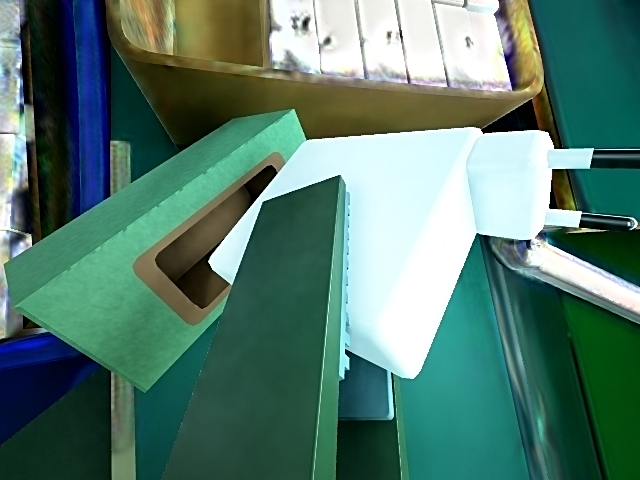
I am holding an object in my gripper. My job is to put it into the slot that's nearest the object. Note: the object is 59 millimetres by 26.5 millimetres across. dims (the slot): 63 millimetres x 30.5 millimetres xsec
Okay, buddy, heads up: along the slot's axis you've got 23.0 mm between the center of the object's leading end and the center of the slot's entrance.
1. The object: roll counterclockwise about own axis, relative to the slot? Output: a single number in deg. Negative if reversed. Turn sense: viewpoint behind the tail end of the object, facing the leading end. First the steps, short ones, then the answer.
Across its leading end, its midline runs from [229, 282] to [317, 165]
Matched to the slot, that would run from [220, 273] to [322, 175]
So it's rolled about 10° counterclockwise
=> 10
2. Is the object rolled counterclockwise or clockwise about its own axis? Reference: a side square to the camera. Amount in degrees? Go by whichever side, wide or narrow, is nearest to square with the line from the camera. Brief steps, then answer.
Across its leading end, its midline runs from [229, 282] to [317, 165]
Square to the camera, that would run from [265, 293] to [291, 140]
So it's rolled about 34° clockwise
=> Clockwise, 34°
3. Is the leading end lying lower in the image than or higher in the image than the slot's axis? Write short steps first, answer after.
Leading end at [278, 218], slot at [238, 233]
Gap along the axis ≈ 23.0 mm
Pushed straight in, it lands at [242, 211]
Its miss has a component of 22.6 px toward the top of the picture
Scale that way ≈ 2.37 px/mm
Offset = 22.6 / 2.37 = 9.5 mm
=> Higher
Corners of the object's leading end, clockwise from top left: [303, 139], [330, 187], [252, 300], [203, 261]
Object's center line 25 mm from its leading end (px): [329, 227]
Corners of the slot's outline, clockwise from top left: [150, 259], [272, 161], [298, 215], [201, 312]
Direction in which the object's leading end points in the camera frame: [-0.74, -0.16, 0.66]
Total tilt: 1°
